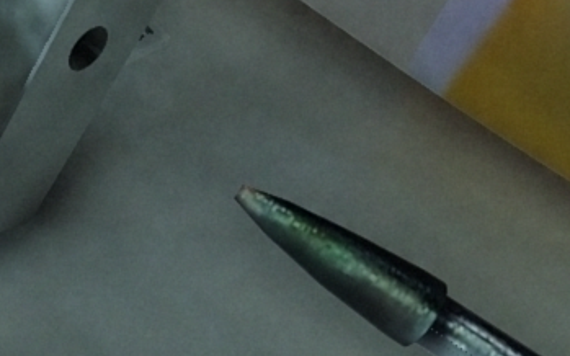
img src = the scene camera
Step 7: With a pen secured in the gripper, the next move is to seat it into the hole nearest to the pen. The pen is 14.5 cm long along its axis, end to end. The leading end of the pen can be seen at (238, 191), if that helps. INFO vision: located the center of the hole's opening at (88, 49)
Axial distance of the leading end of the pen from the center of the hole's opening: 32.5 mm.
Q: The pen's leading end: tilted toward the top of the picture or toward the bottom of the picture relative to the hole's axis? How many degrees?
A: Down, 9°

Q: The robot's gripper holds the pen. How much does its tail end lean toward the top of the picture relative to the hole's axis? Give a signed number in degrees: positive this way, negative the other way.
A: 9

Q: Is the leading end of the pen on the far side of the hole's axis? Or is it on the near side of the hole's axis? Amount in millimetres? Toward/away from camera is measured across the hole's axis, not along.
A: Far side, 1.5 mm

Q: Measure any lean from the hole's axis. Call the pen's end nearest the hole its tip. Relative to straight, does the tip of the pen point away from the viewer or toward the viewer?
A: toward

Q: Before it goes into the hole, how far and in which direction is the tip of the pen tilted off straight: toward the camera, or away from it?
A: 9° toward the camera
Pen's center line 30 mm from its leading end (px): (429, 315)
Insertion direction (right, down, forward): [-0.71, -0.63, 0.33]
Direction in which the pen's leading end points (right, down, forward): [-0.83, -0.53, 0.17]
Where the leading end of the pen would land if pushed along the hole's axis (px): (87, 58)
